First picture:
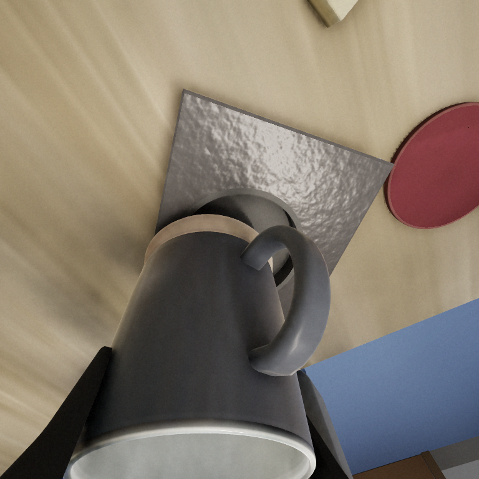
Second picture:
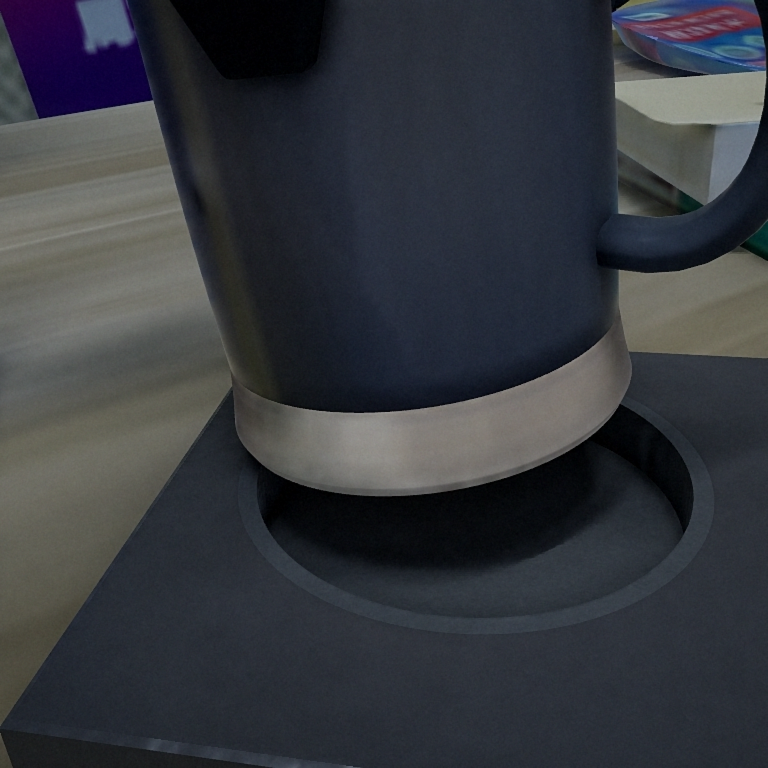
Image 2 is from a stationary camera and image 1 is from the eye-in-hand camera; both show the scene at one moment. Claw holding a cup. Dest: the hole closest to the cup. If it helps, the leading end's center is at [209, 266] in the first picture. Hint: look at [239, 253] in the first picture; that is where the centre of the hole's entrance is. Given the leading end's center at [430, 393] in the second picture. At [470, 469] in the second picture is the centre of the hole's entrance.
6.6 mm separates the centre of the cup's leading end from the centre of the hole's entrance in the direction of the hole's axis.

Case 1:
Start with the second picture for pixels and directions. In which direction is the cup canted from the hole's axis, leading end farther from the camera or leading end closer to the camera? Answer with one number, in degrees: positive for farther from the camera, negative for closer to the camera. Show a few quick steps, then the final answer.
If it were straight, the cup would be seen about 60° from end-on
It's seen about 63° from end-on
Its tail end leans 63 - 60 = 3° farther from the camera, so its leading end points closer to the camera
=> -3
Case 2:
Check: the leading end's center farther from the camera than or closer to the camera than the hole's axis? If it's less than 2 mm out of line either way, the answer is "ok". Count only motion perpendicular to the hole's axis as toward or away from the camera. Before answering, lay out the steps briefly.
The second picture: leading end at [430, 393], hole at [470, 469]
The first picture: leading end at [209, 266], hole at [239, 253]
Let g be the gap along the axis, d the offset away from the second picture's camera, and s the offset to the right in the second picture
s ≈ -8.0 mm
In the second picture it looks 16.0 mm out along the axis: 0.82 g + 0.57 d + 0.02 s = 16.0
In the first picture it looks -20.3 mm across the axis (right is positive): -0.94 d + 0.33 s = -20.3
Solving: g = 6.6 mm, d = 18.8 mm
=> Farther
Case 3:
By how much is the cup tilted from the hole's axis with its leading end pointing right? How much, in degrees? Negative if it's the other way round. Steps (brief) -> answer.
Leading end at [430, 393]
50 mm back along its center line: [391, 161]
If it were straight, that would be at [426, 160]
The difference has a component of 34.8 px left
At about 5.34 px/mm, that's 34.8 / 5.34 = 6.5 mm
Its tail end leans asin(6.5 / 50) = 7° that way, so its leading end points right
=> +7
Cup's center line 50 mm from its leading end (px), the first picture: [205, 333]
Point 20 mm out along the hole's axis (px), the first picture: [242, 271]
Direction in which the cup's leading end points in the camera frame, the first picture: [-0.04, -0.59, 0.81]
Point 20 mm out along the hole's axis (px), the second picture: [470, 381]
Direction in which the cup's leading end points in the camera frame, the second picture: [0.17, 0.88, 0.44]
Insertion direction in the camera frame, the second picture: [0.04, 0.87, 0.49]
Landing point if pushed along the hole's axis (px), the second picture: [431, 419]
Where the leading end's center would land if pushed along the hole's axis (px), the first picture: [209, 261]
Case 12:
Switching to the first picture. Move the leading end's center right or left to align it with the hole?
Right
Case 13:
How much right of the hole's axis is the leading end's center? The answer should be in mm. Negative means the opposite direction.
-20.1
